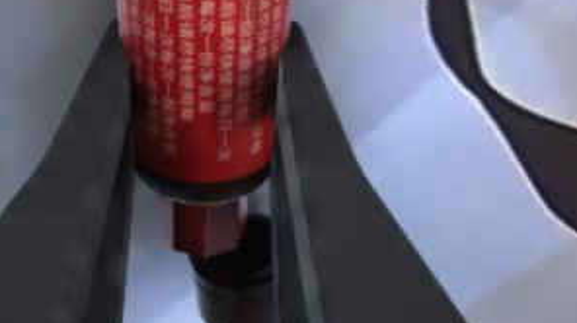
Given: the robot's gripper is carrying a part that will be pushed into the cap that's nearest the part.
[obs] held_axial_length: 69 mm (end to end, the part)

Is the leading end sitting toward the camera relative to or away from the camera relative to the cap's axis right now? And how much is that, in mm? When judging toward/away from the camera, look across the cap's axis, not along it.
Toward, 1 mm
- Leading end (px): (202, 228)
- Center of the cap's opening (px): (241, 244)
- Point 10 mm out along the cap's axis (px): (237, 203)
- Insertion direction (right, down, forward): [0.12, 0.77, 0.62]
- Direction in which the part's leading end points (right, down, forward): [0.01, 0.79, 0.62]
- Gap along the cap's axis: 6 mm
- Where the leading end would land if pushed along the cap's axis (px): (206, 253)
